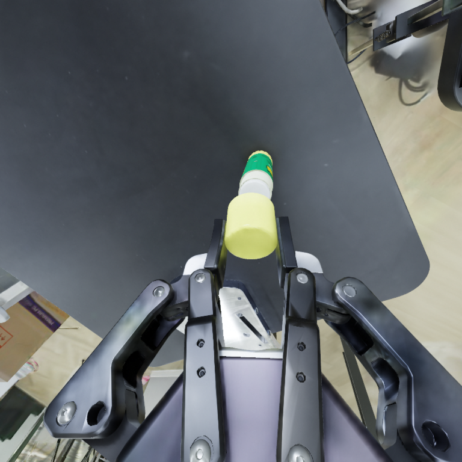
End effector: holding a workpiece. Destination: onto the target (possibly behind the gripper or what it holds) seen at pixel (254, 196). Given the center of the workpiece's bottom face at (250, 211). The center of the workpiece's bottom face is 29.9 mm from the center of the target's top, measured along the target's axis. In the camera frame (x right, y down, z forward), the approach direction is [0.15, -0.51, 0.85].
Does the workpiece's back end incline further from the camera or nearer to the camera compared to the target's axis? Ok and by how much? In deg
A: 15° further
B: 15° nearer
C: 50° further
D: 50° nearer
A
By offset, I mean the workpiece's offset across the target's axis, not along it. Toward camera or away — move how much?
1.5 mm away from the camera.
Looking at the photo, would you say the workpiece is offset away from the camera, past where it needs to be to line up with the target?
No
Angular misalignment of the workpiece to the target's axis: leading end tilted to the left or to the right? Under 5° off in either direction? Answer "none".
Left
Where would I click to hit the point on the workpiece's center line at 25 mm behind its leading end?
(250, 239)
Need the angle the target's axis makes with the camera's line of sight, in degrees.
22°
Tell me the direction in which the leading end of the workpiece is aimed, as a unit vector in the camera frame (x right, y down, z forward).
[0.07, -0.73, 0.68]
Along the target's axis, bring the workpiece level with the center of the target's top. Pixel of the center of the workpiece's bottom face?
(253, 194)
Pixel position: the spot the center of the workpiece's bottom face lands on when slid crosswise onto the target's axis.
(251, 213)
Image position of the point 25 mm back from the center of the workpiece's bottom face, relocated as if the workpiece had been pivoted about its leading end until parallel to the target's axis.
(247, 230)
